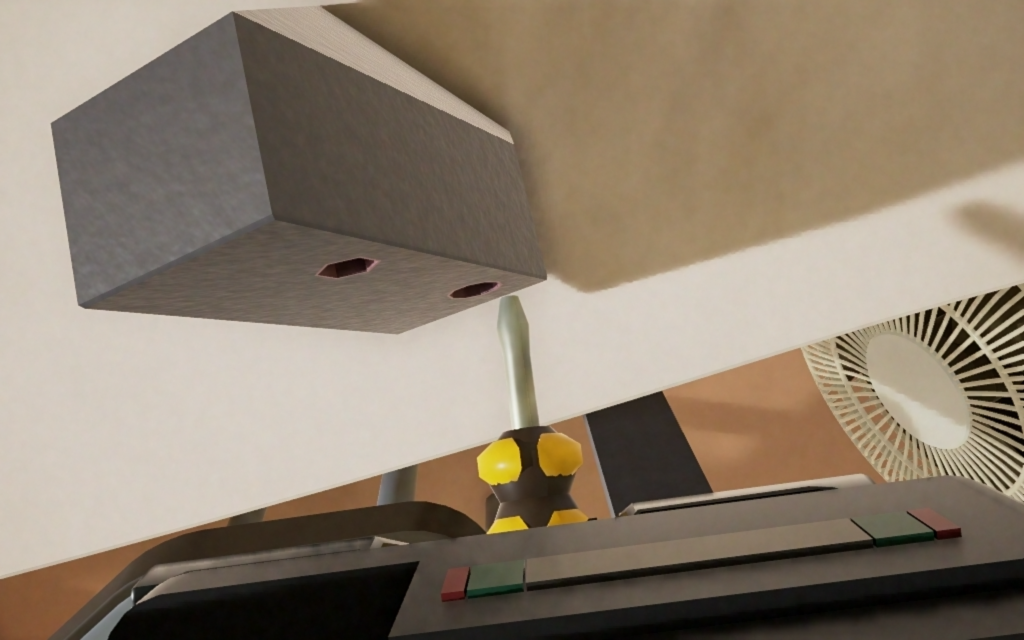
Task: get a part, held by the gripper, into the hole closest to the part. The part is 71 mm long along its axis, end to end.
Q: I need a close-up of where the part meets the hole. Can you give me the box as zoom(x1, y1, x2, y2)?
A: zoom(340, 200, 650, 510)
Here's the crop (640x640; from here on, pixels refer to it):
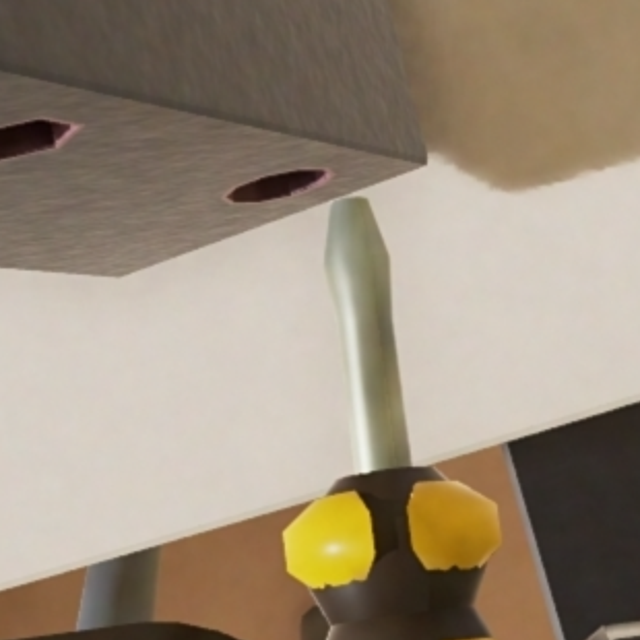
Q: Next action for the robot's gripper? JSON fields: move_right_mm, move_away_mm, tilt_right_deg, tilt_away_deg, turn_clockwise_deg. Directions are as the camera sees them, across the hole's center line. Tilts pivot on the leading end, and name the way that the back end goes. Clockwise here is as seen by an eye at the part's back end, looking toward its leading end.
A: {"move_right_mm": -5.3, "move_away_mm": 5.0, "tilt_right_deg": 6, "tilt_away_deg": 2, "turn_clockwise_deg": 0}
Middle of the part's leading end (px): [349, 202]
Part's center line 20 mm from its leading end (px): [382, 447]
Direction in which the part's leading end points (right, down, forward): [-0.13, -0.97, 0.22]
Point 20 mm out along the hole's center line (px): [333, 418]
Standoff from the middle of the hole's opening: 4 mm
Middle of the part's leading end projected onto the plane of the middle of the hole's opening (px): [338, 157]
